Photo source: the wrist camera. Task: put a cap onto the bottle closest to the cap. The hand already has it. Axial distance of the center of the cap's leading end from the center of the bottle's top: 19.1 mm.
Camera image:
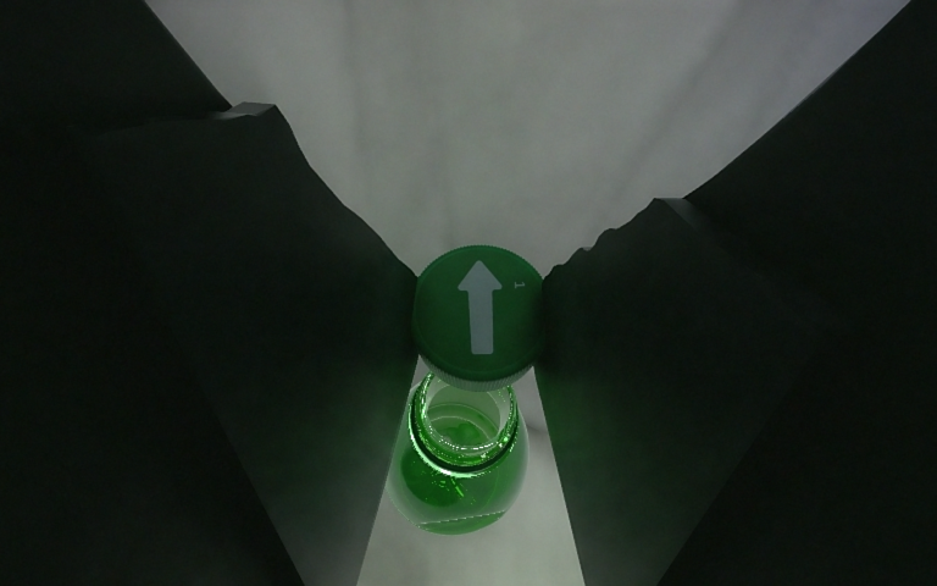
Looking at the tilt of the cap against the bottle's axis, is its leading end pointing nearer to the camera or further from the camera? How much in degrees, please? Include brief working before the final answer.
Leading end at (479, 325)
10 mm back along its center line: (480, 310)
If it were straight, that would be at (484, 304)
The difference has a component of 7.0 px nearer to the camera
At about 4.2 px/mm, that's 7.0 / 4.2 = 1.7 mm
Its tail end leans asin(1.7 / 10) = 10° that way, so its leading end points further from the camera
So: Further, 10°

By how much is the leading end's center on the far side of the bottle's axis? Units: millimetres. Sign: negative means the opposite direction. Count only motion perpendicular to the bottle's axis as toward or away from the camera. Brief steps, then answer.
Leading end at (479, 325), bottle at (468, 400)
Gap along the axis ≈ 19.1 mm
Pushed straight on, it lands at (471, 357)
Its miss has a component of 43.2 px further from the camera
Scale that way ≈ 3.65 px/mm
Offset = 43.2 / 3.65 = 11.8 mm
So: 11.8

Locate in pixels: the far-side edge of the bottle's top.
(479, 356)

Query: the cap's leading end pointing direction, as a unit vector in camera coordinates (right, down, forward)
[0.00, 0.39, 0.92]

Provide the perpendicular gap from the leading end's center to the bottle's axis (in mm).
12.0 mm
